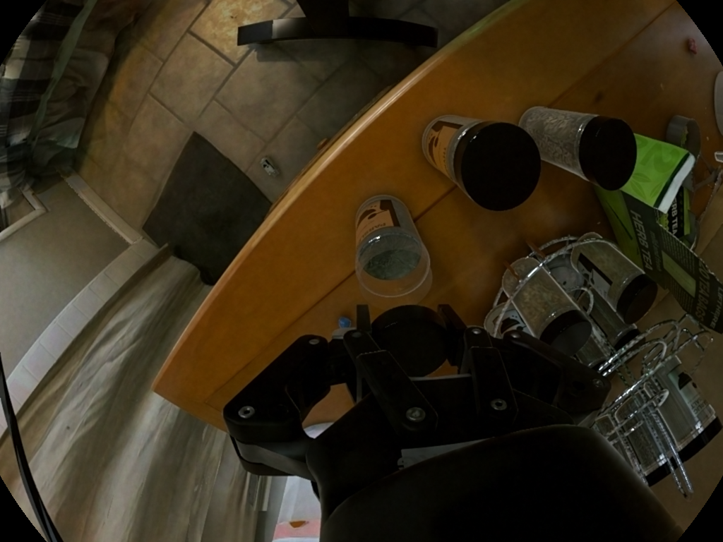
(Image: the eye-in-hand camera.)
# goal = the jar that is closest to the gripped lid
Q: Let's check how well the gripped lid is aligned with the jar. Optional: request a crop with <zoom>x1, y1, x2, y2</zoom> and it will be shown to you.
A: <zoom>270, 200, 500, 430</zoom>
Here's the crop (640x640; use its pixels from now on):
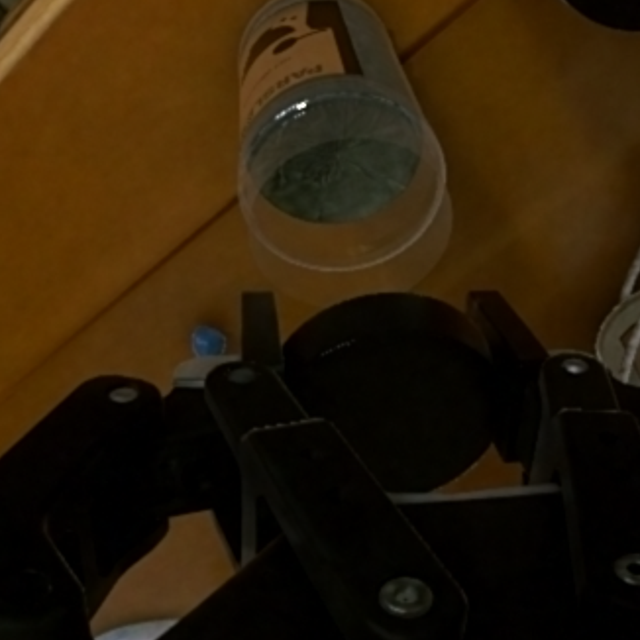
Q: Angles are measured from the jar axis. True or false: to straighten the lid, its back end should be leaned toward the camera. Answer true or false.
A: false
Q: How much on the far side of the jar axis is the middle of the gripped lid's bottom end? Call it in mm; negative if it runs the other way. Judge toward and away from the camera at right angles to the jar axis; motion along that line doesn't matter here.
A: 26.8
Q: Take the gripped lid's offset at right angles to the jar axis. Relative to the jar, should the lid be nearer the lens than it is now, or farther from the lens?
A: Nearer
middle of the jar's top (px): (343, 190)
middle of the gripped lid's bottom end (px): (381, 384)
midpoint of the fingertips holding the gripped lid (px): (368, 329)
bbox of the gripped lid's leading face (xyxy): [268, 291, 490, 462]
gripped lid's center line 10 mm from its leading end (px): (387, 418)
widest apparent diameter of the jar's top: 208 px
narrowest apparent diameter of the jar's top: 176 px
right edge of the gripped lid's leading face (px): (490, 360)
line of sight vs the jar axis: 32°
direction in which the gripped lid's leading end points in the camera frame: [0.00, -0.46, 0.89]
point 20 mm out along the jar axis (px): (355, 246)
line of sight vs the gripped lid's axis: 42°
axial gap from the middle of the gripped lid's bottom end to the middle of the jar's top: 30.3 mm
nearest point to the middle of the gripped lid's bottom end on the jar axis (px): (362, 281)
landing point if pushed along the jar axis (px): (362, 288)
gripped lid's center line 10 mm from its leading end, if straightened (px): (388, 421)
